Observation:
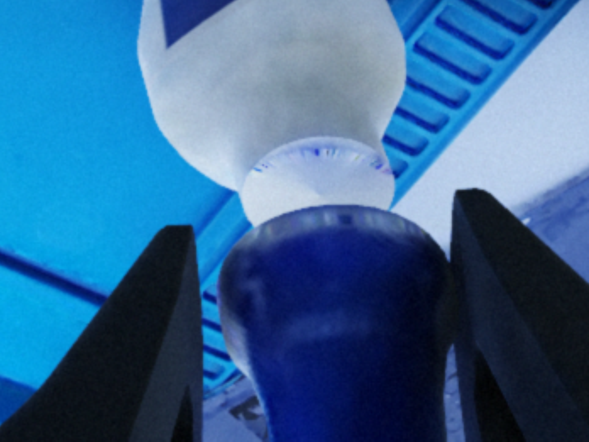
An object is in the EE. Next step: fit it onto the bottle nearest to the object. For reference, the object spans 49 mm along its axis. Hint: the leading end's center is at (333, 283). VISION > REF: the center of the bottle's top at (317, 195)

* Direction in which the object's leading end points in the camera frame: [-0.06, -0.55, 0.83]
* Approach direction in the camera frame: [-0.09, -0.52, 0.85]
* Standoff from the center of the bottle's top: 21 mm
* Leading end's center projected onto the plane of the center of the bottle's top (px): (307, 149)
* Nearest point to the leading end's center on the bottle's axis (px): (344, 332)
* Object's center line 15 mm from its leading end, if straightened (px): (356, 405)
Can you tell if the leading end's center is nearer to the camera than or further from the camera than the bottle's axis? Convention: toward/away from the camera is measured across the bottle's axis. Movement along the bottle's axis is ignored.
Nearer
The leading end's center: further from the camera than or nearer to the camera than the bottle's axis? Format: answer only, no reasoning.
Nearer
